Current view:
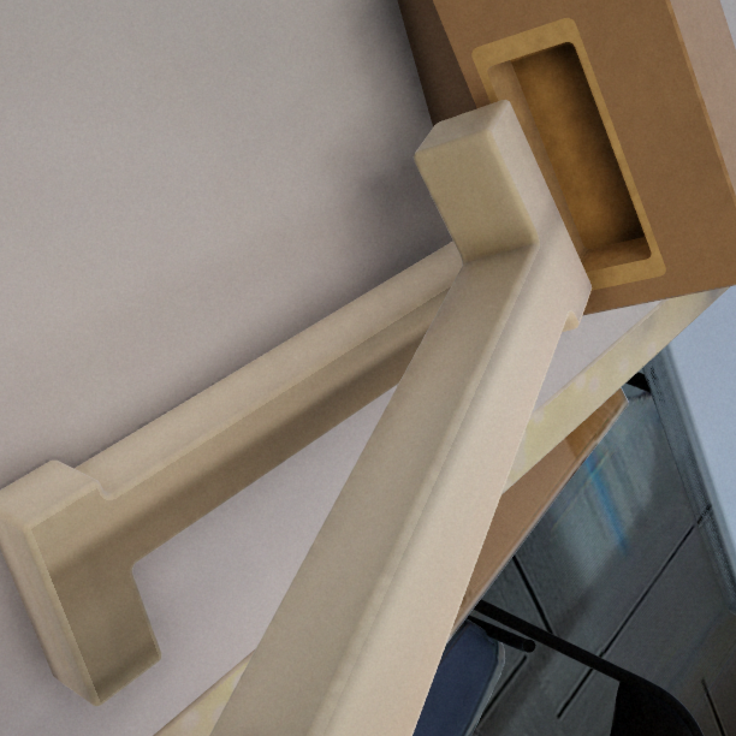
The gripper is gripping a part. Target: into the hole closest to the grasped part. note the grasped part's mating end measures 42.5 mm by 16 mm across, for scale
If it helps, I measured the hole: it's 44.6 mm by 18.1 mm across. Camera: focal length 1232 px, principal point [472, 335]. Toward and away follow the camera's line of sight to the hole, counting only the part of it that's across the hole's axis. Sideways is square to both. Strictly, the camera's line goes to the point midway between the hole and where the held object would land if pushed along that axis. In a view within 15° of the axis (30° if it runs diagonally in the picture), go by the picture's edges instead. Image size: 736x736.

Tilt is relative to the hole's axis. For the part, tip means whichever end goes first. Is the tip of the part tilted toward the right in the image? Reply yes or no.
no
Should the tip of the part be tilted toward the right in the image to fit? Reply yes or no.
yes
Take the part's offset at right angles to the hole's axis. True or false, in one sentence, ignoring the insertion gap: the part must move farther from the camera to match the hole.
False, it must not move farther from the camera.
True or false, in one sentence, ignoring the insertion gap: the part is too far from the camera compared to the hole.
True, it is too far from the camera.
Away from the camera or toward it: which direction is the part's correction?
Toward the camera.
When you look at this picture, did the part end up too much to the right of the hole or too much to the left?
left
